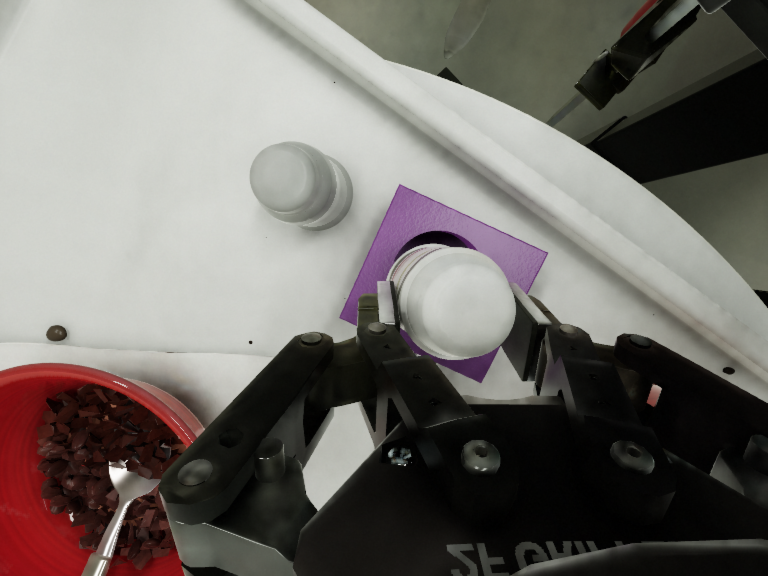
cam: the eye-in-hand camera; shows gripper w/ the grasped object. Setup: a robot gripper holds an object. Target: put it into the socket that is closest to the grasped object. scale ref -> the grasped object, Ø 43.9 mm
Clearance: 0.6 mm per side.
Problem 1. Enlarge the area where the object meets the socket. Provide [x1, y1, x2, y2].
[330, 180, 540, 390]
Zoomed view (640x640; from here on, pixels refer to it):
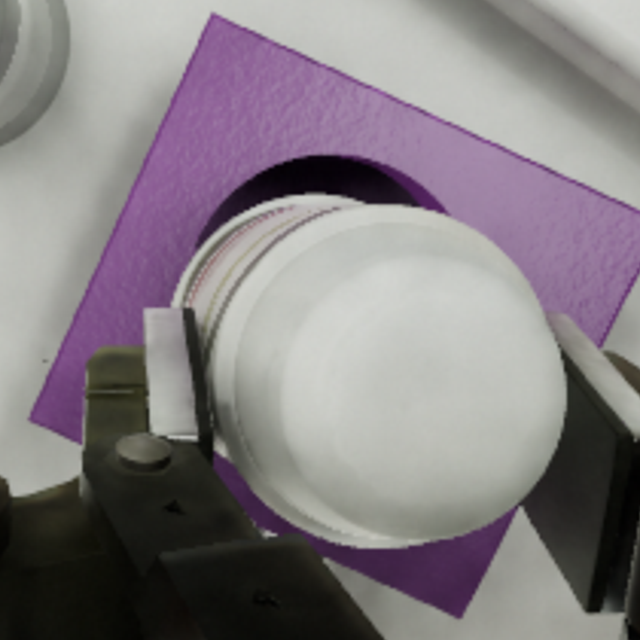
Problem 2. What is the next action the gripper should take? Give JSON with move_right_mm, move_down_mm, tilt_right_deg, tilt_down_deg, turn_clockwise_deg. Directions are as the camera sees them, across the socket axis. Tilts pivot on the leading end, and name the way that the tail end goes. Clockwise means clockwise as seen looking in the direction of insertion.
{"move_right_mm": 3.1, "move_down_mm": -5.5, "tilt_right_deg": -6, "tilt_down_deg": 3, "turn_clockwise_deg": 0}
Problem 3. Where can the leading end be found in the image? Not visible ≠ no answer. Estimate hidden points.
(310, 340)
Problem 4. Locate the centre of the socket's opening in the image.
(329, 299)
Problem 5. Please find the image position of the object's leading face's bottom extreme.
(309, 483)
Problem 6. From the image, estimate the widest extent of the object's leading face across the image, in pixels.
290 px
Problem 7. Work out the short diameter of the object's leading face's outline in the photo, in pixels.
284 px
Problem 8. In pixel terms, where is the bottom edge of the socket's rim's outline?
(326, 441)
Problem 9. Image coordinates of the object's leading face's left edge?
(166, 340)
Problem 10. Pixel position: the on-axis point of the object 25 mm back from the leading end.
(342, 356)
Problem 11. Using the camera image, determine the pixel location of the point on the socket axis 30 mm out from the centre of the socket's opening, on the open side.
(345, 323)
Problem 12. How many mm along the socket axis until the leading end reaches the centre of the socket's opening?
Hard to tell from nearly end-on: probably 0 to 14 mm. A look from the side would help.
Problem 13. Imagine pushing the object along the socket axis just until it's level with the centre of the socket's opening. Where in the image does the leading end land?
(308, 334)
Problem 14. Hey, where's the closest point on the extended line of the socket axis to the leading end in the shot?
(332, 304)
